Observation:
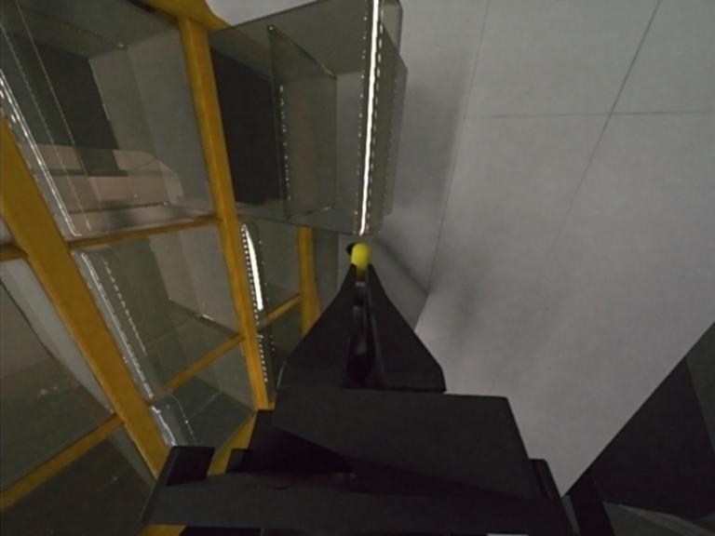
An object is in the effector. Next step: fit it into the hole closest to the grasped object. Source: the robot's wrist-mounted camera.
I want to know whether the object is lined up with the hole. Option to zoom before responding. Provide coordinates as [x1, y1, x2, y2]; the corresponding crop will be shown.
[290, 220, 400, 330]
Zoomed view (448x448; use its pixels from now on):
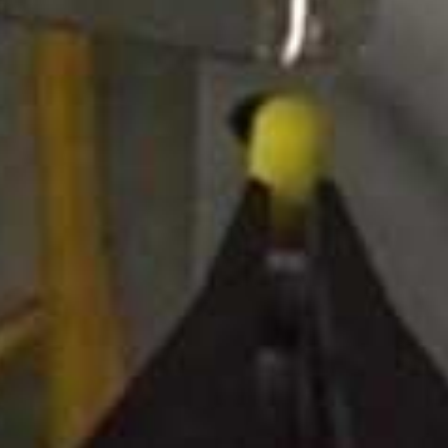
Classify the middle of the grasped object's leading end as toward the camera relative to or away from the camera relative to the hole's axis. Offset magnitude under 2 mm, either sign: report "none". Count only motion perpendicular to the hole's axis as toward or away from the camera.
Away
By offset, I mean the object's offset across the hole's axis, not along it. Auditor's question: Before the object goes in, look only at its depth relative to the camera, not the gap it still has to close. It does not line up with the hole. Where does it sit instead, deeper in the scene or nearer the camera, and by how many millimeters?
Deeper in the scene, 2.9 mm
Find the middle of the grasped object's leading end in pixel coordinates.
(285, 224)
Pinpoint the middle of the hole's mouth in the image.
(281, 308)
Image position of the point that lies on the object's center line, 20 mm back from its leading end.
(291, 128)
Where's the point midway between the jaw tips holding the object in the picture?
(289, 200)
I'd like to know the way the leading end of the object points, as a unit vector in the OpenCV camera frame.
[-0.03, 0.71, 0.70]
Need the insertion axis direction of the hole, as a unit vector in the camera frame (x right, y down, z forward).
[-0.04, 0.70, 0.71]
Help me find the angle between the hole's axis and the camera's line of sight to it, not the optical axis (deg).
37°
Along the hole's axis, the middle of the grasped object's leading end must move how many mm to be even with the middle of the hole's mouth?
18.1 mm
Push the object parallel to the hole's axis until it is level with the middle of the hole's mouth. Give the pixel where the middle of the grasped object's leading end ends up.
(280, 295)
